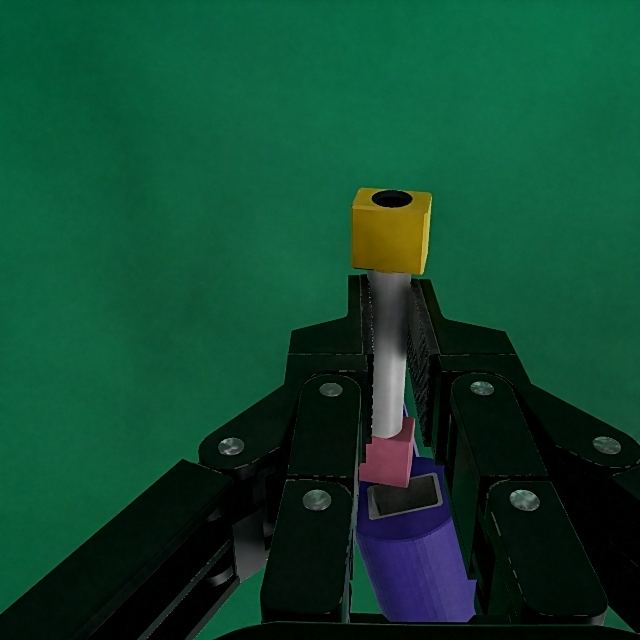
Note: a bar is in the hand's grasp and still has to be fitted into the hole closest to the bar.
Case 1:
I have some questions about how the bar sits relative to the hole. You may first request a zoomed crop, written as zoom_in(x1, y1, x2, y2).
zoom_in(280, 320, 580, 620)
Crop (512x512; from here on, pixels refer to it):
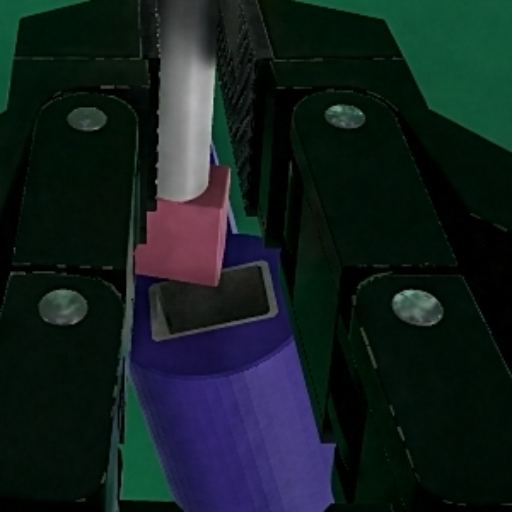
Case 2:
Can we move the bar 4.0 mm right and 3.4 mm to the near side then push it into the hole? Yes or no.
No. Tilt the bar's tail end 14 degrees left and 11 degrees to the far side, pivoting on its leading end. Roll it 14 degrees counterclockwise, as seen from its tail end. Then make that move, and slide it straight in.
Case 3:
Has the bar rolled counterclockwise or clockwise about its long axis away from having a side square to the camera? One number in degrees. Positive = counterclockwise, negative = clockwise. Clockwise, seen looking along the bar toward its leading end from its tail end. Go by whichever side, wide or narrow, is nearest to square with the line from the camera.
-7
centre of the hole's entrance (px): x=211, y=299
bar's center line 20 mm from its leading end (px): x=176, y=169
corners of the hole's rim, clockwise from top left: x=155, y=286, x=260, y=263, x=270, y=313, x=159, y=337
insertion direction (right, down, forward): [0.28, 0.86, 0.42]
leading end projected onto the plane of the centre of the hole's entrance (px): x=184, y=293
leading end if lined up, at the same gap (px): x=200, y=264
